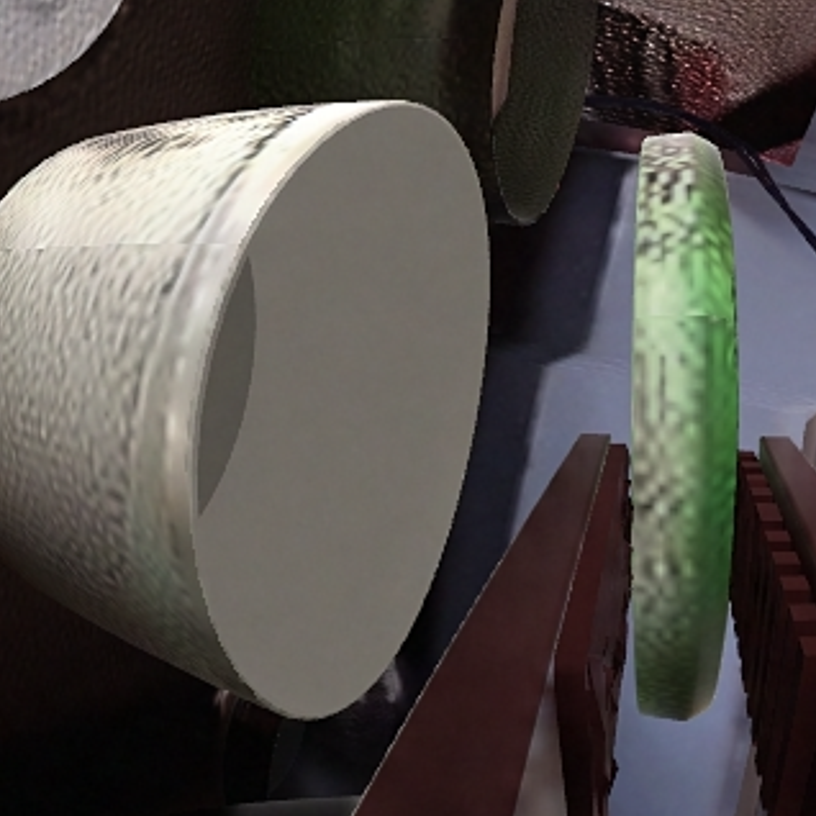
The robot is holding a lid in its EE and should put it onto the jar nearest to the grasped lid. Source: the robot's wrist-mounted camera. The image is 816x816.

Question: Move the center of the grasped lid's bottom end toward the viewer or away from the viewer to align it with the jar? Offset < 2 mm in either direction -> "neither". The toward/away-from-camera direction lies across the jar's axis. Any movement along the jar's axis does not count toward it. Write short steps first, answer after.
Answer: Leading end at (644, 426), jar at (393, 418)
Gap along the axis ≈ 45.1 mm
Pushed straight on, it lands at (444, 389)
Its miss has a component of 44.3 px away from the viewer
Scale that way ≈ 1.75 px/mm
Offset = 44.3 / 1.75 = 25.3 mm
Answer: toward

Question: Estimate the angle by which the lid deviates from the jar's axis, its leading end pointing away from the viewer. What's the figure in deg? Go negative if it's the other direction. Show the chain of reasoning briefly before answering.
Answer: If it were straight, the lid would be seen about 89° from end-on
It's seen about 88° from end-on
Its back end leans 89 - 88 = 1° toward the viewer, so its leading end points away from the viewer
Answer: 1

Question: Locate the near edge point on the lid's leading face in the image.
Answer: (630, 411)

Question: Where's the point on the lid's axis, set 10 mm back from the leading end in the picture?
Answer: (691, 426)

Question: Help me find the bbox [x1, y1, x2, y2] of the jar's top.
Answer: [188, 101, 490, 719]

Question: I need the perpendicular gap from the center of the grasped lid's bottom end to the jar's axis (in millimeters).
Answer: 26.4
